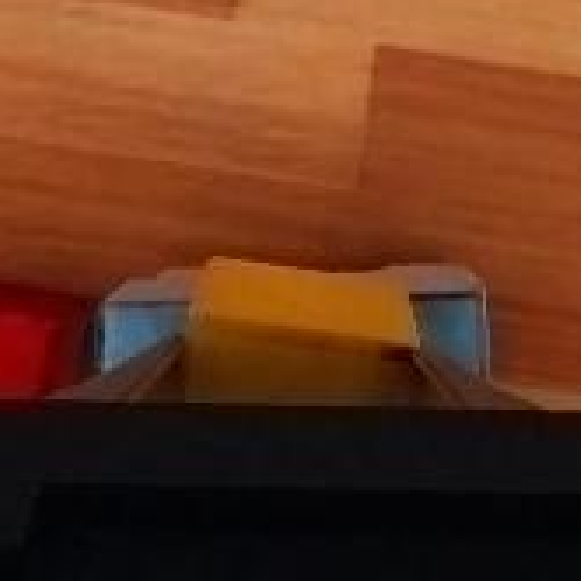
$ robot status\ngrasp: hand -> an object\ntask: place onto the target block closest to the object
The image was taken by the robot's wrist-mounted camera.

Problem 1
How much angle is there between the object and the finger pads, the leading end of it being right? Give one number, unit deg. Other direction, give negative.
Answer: 0.6
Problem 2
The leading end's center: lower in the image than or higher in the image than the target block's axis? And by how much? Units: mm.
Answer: 4.8 mm higher
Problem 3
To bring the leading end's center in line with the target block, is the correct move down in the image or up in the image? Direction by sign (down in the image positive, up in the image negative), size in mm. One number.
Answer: 4.8
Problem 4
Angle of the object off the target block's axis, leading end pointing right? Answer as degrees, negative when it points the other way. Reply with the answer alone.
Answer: 0.8
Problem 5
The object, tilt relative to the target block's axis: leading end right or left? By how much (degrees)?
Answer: 0.8° right
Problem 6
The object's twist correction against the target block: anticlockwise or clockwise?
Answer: The twist correction is anticlockwise.
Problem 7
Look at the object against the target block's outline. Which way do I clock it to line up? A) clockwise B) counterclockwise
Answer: B
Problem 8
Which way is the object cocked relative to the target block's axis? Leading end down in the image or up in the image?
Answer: up
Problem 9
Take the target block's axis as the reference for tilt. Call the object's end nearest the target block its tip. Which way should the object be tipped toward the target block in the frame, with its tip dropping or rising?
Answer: dropping
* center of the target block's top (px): (292, 403)
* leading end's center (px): (295, 372)
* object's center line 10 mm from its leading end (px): (293, 399)
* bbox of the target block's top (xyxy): [86, 289, 499, 526]
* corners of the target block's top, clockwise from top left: (95, 302), (484, 289), (499, 510), (86, 526)
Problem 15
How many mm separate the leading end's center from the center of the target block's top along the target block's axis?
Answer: Unclear when looking along the axis: roughly 0 to 16 mm. A look from the side would help.
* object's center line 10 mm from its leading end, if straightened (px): (294, 388)
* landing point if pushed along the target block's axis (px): (295, 366)
